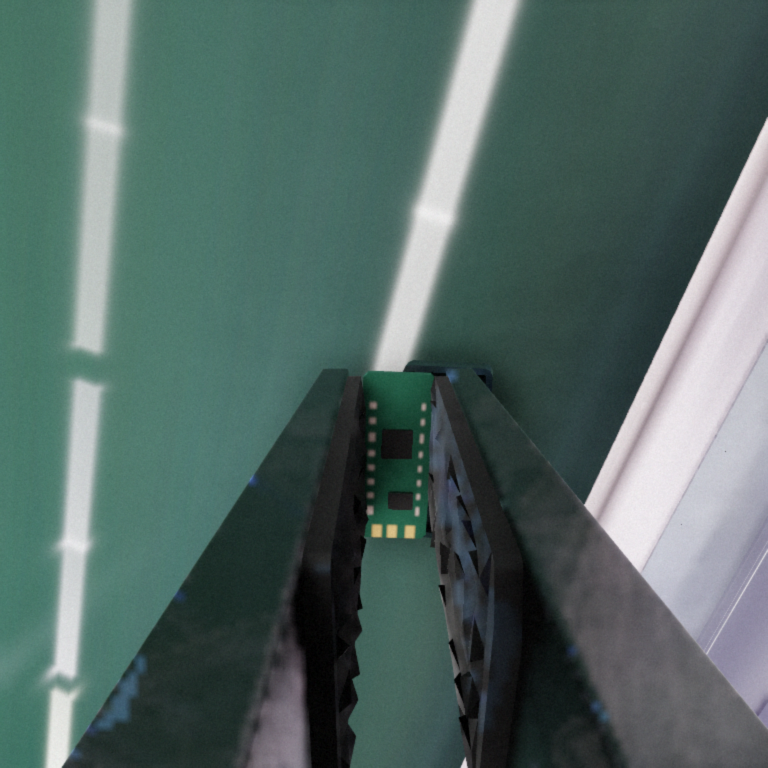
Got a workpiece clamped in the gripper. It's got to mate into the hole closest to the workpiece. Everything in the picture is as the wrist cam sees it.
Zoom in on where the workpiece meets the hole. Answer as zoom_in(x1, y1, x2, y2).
zoom_in(140, 220, 540, 620)
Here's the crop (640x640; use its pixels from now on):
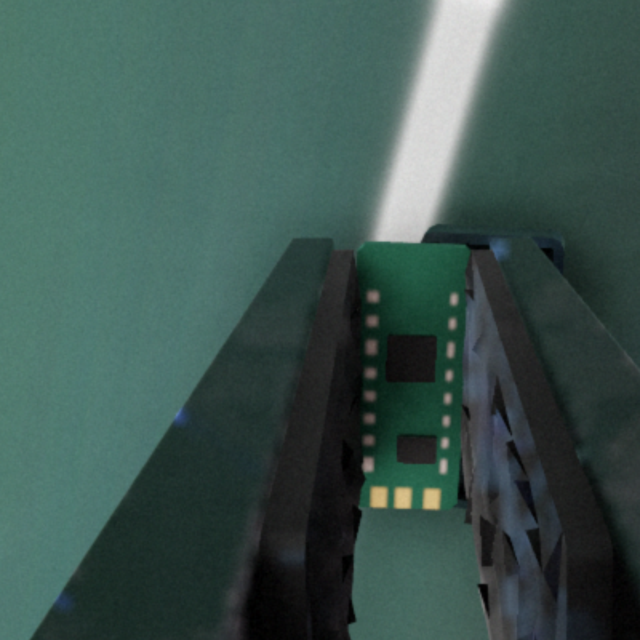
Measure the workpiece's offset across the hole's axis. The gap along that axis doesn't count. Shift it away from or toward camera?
Away
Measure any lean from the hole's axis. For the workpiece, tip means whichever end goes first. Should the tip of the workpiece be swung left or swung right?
It should be swung right.
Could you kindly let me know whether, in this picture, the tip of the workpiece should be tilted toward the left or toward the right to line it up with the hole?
The tip should be tilted toward the right.
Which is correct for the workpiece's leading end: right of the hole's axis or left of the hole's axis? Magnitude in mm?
8 mm left
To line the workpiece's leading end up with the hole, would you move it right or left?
right
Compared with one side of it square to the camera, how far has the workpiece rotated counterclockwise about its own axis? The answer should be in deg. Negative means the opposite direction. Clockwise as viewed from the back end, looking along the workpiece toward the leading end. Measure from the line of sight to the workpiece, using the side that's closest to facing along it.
-4.7
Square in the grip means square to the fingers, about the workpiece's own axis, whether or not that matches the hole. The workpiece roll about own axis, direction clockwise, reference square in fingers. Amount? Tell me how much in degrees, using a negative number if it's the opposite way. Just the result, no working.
2.2
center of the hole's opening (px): [486, 379]
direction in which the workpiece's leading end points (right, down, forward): [0.00, -0.30, 0.95]
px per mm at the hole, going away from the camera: 8.2
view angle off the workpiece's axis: 26.2 degrees
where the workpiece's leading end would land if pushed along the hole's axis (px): [426, 345]
